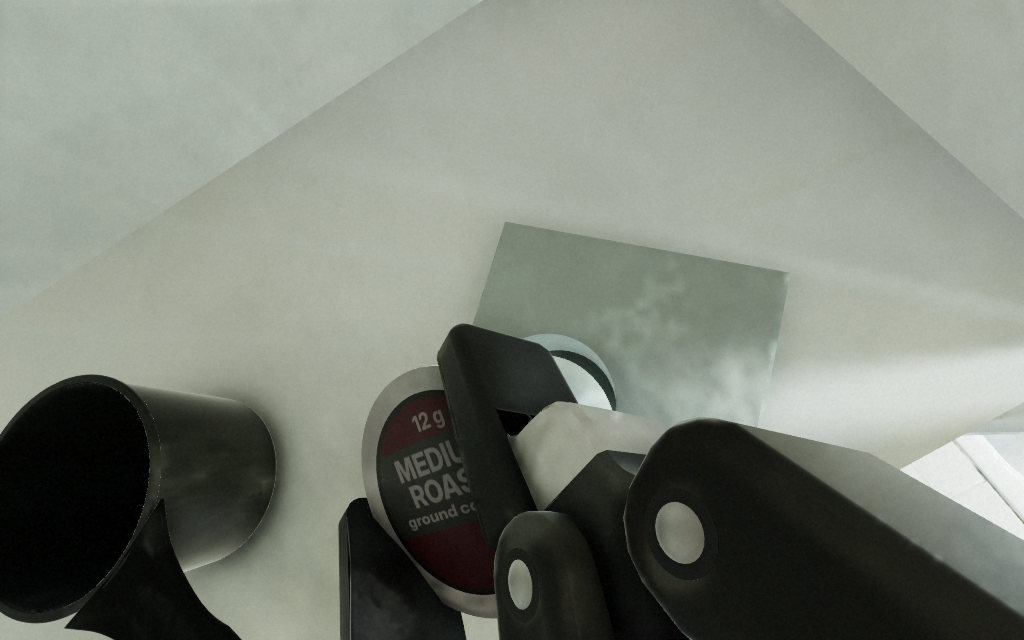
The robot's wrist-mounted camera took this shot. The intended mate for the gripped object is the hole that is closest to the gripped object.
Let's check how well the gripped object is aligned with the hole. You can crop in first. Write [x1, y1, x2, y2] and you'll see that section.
[400, 230, 740, 570]
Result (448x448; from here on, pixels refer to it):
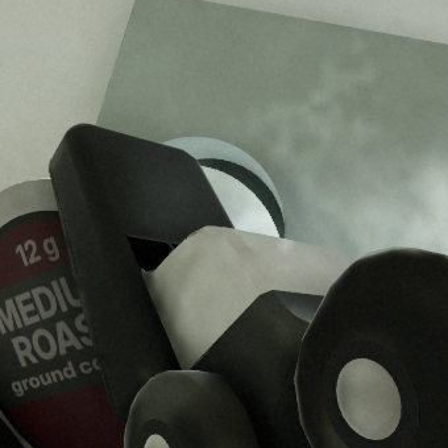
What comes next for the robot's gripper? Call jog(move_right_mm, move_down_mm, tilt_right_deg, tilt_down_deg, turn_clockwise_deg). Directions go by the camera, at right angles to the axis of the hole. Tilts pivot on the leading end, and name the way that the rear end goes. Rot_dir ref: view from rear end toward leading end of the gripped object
jog(-3.6, -5.4, 19, -20, 0)
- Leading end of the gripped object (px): x=201, y=248
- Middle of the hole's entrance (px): x=190, y=226
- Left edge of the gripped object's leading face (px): x=128, y=241
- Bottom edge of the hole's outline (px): x=192, y=323
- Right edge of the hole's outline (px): x=285, y=224
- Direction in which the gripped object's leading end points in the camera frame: [0.51, -0.13, 0.85]
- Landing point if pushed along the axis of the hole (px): x=206, y=250
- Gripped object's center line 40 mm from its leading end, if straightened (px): x=163, y=236
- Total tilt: 28°
